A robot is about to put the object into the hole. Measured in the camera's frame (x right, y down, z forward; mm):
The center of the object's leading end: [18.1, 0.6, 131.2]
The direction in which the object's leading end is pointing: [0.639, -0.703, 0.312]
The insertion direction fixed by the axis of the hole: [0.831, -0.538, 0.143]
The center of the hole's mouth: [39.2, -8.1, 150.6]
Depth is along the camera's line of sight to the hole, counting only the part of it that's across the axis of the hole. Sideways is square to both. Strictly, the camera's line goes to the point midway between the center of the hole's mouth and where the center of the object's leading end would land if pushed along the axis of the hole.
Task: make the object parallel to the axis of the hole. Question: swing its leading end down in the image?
Yes
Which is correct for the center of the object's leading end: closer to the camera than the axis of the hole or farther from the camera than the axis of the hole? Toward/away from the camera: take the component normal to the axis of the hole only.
Closer
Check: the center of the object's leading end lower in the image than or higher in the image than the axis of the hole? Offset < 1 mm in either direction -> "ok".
Higher
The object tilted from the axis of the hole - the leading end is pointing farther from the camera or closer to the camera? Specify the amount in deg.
Farther, 9°
